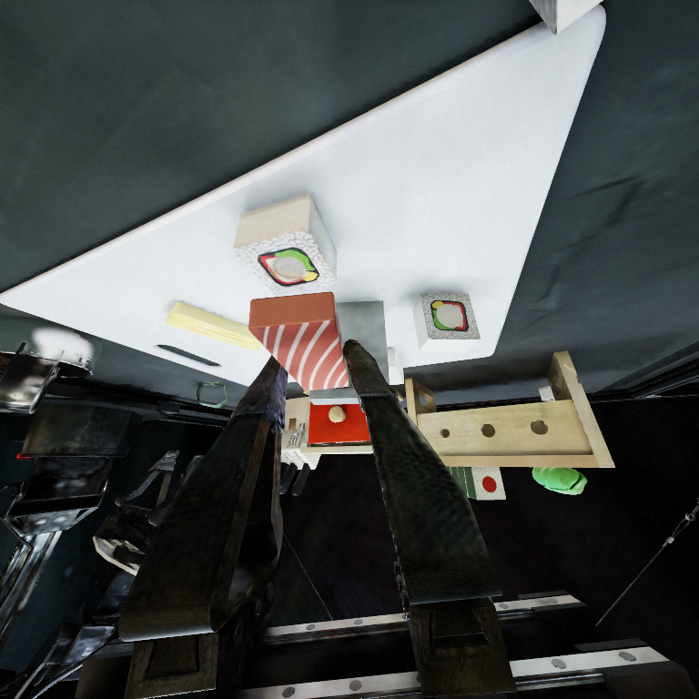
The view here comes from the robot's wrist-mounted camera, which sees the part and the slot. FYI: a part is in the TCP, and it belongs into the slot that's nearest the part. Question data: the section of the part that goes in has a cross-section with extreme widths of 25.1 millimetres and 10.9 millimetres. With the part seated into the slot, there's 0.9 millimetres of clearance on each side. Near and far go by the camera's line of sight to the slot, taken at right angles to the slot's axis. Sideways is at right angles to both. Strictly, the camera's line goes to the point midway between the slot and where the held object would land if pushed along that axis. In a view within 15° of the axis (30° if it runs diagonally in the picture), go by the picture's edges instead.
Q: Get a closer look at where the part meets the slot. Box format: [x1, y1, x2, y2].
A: [230, 280, 400, 450]
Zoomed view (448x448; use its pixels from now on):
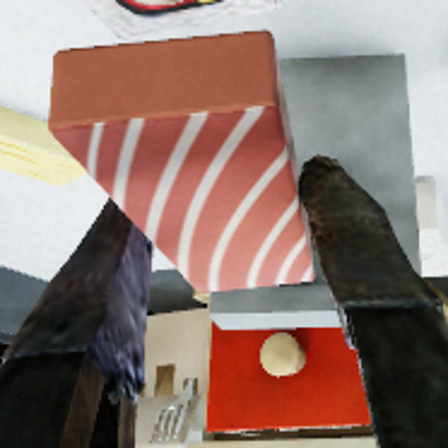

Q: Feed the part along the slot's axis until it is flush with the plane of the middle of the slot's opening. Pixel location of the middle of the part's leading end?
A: [268, 290]

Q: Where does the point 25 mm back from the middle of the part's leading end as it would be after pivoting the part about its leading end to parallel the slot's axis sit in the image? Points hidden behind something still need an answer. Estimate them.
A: [235, 224]

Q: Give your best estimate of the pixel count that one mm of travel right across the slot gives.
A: 4.0

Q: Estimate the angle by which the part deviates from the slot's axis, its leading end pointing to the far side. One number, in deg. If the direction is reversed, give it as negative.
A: +1

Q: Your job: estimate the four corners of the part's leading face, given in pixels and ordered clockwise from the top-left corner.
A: [196, 245], [310, 233], [315, 282], [197, 294]

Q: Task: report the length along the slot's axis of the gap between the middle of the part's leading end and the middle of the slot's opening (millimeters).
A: 23.9 mm

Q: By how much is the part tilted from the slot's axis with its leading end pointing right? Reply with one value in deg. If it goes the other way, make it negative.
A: 0

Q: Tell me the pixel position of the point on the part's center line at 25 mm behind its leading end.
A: [236, 225]

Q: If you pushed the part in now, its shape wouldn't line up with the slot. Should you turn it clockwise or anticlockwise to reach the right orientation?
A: Turn it clockwise.

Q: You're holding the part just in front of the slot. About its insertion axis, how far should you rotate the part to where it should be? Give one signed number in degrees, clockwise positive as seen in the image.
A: +5°

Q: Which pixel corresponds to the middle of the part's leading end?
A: [254, 263]

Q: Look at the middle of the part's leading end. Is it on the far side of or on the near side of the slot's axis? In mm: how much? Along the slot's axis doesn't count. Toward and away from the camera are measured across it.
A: Near side, 4.1 mm

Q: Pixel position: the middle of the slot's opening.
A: [298, 261]

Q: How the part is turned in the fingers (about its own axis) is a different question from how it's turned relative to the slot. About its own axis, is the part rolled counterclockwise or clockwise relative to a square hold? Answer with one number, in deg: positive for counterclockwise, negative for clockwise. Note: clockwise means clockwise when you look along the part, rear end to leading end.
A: 0
